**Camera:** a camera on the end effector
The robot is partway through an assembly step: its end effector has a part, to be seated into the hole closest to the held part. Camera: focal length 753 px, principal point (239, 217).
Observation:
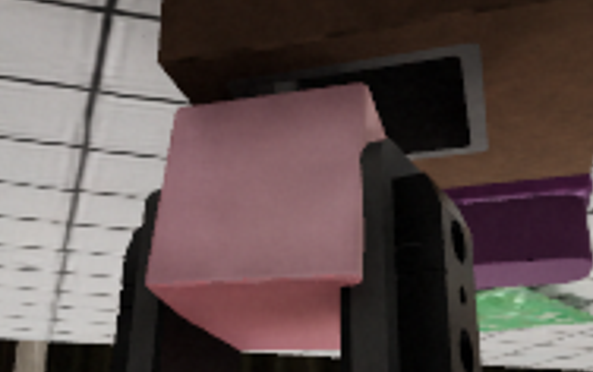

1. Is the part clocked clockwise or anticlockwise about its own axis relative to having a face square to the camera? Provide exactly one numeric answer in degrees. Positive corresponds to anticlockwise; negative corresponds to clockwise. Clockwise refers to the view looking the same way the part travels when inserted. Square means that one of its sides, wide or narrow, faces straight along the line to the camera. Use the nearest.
+20

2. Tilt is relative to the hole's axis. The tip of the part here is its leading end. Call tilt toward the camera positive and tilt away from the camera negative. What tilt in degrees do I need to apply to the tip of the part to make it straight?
+7°

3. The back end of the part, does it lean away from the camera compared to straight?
No

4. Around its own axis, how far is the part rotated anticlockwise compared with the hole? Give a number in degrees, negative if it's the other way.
+3

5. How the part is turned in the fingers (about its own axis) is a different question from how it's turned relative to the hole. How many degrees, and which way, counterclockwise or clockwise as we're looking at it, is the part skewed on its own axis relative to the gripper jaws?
11 degrees clockwise

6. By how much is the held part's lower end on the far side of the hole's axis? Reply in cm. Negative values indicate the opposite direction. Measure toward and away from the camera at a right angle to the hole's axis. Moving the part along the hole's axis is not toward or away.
+0.08

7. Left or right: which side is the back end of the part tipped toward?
Left

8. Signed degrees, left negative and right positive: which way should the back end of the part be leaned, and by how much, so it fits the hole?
+4°
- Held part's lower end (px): (294, 145)
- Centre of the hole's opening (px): (366, 119)
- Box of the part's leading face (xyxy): [173, 78, 404, 196]
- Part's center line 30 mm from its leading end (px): (281, 304)
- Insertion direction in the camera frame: [0.02, -0.94, 0.35]
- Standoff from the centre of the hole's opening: 0.43 cm
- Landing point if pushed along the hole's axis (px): (294, 124)
